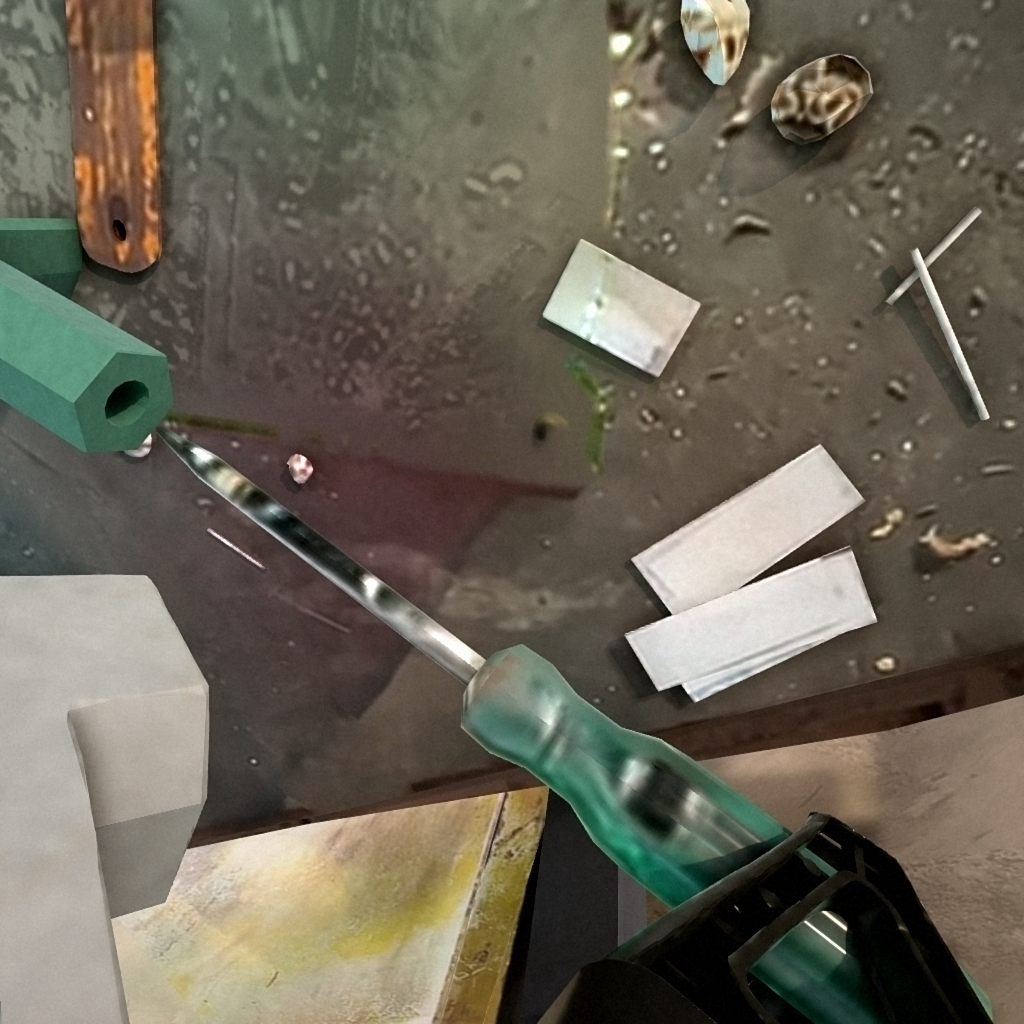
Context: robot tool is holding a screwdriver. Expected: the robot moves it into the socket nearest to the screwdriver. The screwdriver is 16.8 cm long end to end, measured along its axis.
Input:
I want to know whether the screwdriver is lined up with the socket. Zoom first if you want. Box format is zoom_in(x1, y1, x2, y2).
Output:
zoom_in(60, 290, 290, 520)
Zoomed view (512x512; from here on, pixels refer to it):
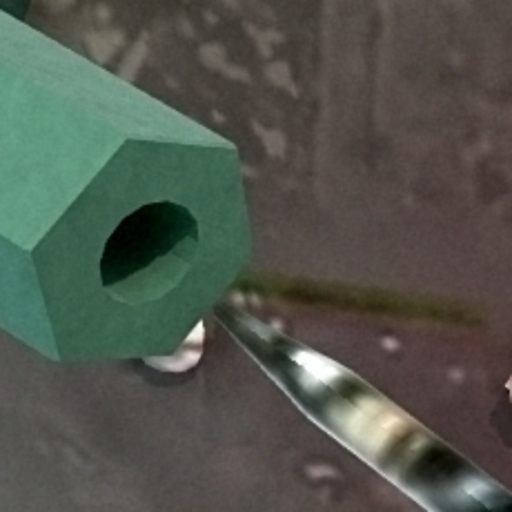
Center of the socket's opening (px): (150, 253)
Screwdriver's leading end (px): (220, 310)
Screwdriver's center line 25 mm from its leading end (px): (419, 463)
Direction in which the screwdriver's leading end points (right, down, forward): [-0.80, -0.55, 0.26]
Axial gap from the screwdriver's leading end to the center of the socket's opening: 1 mm
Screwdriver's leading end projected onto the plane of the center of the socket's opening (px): (211, 304)
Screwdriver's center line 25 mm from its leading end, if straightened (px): (437, 442)
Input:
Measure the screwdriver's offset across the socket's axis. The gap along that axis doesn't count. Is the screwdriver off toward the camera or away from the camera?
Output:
away from the camera
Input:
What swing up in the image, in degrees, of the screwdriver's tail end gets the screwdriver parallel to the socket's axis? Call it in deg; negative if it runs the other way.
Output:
5
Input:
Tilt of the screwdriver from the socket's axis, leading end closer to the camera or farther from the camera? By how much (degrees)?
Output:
Farther, 1°
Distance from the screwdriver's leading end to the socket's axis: 10 mm
